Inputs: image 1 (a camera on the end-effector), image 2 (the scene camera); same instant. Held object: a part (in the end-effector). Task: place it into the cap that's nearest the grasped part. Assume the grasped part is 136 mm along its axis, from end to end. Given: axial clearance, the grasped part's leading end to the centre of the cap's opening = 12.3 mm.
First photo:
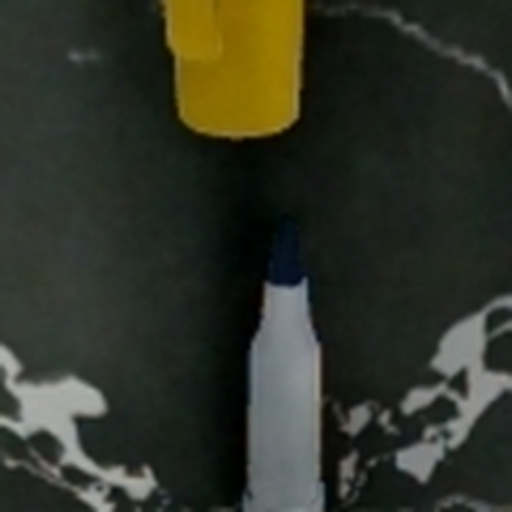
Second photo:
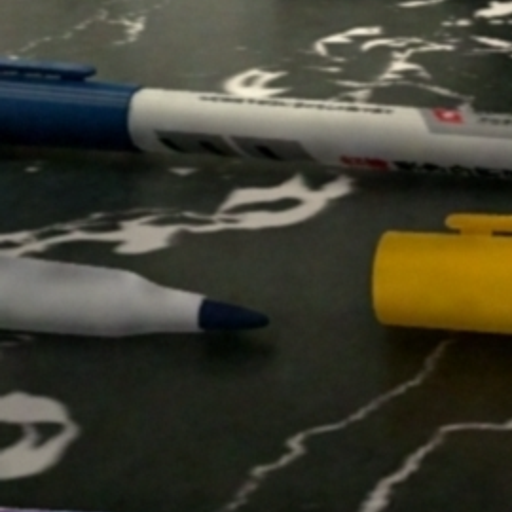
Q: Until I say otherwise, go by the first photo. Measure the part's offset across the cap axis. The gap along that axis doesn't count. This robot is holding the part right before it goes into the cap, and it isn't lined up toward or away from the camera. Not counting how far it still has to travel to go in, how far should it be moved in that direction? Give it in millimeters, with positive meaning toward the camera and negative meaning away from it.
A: +4 mm
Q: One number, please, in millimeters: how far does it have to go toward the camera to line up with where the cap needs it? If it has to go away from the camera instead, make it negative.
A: +4 mm
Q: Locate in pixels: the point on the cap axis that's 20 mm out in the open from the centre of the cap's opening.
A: [243, 300]
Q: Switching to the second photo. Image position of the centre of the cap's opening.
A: [385, 277]
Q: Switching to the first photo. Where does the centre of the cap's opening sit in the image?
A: [238, 112]
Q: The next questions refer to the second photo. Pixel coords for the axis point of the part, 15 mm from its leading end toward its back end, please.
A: [137, 307]
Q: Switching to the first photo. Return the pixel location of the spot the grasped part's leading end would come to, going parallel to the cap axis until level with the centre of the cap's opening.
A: [288, 93]
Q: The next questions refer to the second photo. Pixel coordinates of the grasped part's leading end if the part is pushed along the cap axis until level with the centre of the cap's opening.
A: [377, 327]
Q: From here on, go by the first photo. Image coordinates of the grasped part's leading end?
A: [287, 213]
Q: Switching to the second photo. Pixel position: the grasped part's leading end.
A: [269, 321]
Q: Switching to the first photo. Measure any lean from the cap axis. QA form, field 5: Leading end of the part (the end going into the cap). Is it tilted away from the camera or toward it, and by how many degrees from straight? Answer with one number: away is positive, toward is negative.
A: 3°
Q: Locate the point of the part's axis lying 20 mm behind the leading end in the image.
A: [285, 376]
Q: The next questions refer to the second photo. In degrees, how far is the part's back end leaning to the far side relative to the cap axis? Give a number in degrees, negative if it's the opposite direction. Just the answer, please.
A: -1
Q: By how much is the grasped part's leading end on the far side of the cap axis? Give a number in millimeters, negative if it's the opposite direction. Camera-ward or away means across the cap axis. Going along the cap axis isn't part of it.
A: -2
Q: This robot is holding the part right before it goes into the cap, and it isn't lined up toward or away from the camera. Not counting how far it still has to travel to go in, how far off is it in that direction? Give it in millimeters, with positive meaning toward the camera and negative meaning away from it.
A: +2 mm
